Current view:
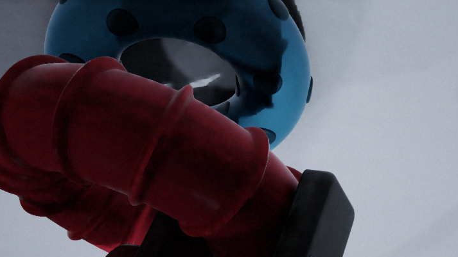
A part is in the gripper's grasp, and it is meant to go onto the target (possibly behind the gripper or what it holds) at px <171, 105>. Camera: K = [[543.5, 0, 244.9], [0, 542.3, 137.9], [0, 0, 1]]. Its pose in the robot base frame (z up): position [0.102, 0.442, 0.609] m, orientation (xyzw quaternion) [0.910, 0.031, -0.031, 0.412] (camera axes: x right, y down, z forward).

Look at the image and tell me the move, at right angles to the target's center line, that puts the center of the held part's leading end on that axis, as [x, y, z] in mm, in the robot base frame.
[-6.7, -18.6, 0.0]
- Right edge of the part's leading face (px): [302, 210]
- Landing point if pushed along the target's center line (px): [188, 67]
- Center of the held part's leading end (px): [169, 149]
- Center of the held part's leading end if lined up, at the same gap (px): [152, 186]
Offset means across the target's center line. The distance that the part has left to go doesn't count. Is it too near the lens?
Yes
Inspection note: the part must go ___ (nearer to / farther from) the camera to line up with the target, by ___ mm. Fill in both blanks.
Farther from, 19.6 mm
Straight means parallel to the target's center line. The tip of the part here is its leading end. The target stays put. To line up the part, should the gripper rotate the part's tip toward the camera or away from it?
Rotate the tip 16° away from the camera.
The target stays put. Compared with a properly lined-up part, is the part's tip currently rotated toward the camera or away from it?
The tip is rotated 16° toward the camera.
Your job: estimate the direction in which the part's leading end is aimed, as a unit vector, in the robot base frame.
[0.28, 0.21, -0.94]
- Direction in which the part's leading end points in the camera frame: [0.36, -0.82, 0.45]
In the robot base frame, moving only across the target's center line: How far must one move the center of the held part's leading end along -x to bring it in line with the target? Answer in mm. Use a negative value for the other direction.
6.7
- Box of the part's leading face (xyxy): [35, 51, 306, 220]
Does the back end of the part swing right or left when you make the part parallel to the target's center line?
Right
